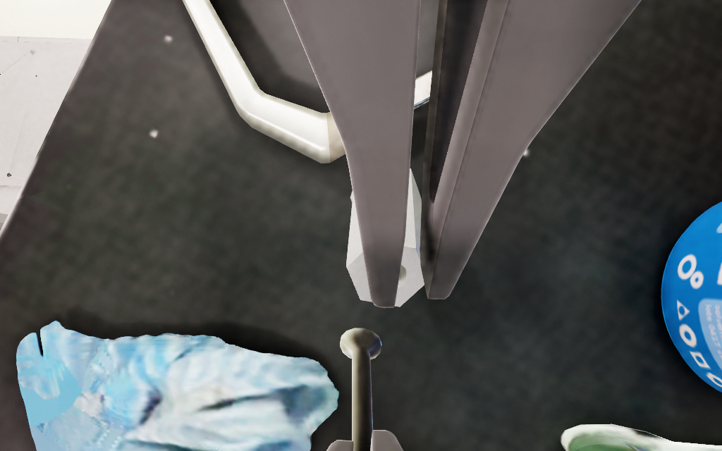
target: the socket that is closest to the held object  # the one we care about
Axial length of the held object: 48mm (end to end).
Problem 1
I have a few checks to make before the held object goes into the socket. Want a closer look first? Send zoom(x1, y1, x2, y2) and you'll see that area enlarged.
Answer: zoom(250, 181, 520, 451)
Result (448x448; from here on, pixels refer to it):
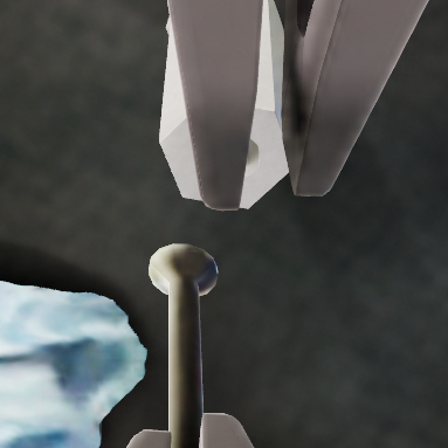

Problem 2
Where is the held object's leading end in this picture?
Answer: (183,266)

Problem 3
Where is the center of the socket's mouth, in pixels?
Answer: (227,155)

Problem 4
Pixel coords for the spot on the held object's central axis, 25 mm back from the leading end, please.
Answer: (177,422)

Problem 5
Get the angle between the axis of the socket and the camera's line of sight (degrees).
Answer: 32.7 deg

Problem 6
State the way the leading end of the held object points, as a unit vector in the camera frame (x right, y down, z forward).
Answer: [0.02, -0.47, 0.88]

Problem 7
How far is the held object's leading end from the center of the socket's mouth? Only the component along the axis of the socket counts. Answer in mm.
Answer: 28 mm

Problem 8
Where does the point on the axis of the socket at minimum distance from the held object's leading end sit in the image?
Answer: (226,285)

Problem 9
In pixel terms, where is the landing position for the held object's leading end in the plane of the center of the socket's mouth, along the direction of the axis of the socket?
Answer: (190,138)

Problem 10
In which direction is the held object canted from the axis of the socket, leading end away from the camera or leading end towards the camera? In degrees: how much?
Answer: away, 0.8 deg

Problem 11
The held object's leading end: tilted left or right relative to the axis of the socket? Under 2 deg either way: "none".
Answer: none

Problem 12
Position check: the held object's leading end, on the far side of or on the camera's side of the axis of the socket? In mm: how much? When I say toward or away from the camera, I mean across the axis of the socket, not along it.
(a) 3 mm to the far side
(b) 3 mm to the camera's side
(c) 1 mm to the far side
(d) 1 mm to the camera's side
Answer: b

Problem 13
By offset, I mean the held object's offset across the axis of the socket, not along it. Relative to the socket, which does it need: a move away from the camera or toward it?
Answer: away
